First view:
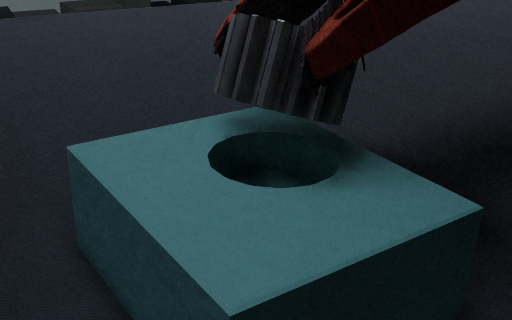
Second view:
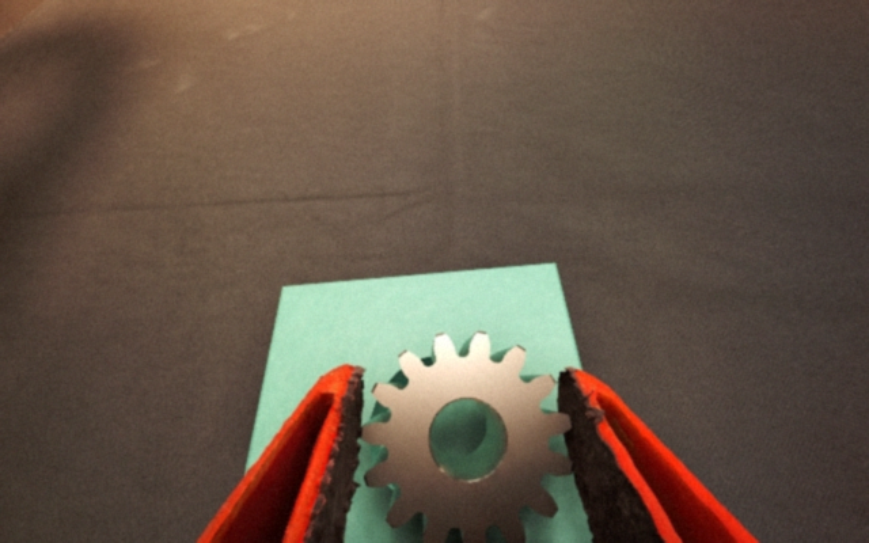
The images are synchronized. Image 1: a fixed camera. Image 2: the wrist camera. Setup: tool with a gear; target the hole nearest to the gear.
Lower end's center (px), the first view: (276, 109)
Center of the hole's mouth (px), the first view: (274, 157)
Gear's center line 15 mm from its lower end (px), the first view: (288, 63)
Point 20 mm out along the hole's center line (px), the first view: (276, 98)
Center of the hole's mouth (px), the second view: (442, 424)
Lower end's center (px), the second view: (457, 424)
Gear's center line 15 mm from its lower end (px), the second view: (462, 432)
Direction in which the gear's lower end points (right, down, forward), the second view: [-0.03, 0.25, 0.97]
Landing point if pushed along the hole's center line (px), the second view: (459, 437)
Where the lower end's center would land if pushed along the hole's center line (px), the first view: (274, 149)

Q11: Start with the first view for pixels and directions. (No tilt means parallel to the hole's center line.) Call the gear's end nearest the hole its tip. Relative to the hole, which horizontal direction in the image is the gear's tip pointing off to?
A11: Left

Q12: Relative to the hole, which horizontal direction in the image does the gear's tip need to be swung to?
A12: Right

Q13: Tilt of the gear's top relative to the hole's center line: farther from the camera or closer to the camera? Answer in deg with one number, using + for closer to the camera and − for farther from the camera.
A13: -17.7

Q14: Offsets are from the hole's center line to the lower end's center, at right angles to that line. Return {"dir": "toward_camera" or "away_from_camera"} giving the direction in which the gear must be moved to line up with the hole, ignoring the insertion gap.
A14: {"dir": "toward_camera"}

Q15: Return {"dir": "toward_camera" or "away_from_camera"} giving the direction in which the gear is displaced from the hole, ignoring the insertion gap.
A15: {"dir": "away_from_camera"}

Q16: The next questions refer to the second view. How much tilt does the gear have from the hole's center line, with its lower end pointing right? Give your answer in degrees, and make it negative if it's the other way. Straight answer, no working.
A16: -7.1

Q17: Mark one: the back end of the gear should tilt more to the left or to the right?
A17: left
